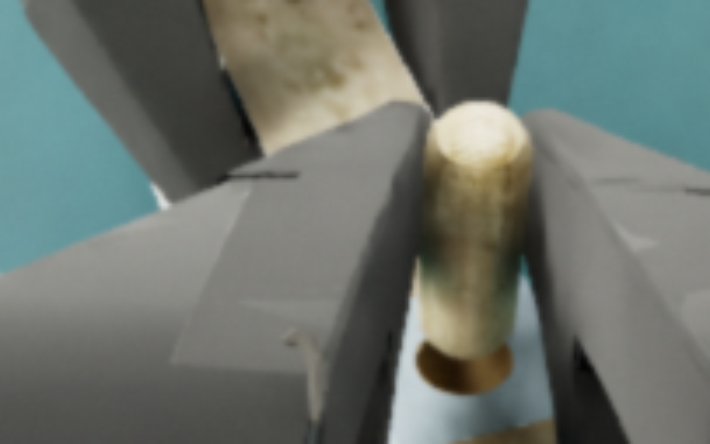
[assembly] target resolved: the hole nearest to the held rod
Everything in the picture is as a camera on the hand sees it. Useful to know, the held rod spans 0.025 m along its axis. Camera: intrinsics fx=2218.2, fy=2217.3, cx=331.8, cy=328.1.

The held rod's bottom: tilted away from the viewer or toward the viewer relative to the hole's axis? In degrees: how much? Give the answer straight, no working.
12.0 degrees away

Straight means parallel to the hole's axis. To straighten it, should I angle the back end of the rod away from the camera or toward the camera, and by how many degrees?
Away from the camera, 12.0 degrees

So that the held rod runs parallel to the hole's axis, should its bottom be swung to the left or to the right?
Right

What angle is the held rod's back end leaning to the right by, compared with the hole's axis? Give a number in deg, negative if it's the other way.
2.0

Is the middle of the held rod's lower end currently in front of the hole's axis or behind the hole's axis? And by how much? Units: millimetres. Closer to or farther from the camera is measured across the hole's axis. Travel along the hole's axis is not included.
2.1 mm behind

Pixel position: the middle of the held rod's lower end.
(466, 327)

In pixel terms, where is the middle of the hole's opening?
(464, 360)

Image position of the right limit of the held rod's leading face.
(514, 328)

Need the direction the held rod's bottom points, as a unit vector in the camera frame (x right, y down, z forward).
[0.01, 0.57, 0.82]

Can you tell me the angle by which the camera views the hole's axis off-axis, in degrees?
45.8

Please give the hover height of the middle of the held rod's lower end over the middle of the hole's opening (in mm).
1.8

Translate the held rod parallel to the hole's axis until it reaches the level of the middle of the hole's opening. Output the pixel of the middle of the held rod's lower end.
(465, 342)

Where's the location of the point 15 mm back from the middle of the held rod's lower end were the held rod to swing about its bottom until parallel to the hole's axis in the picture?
(467, 186)
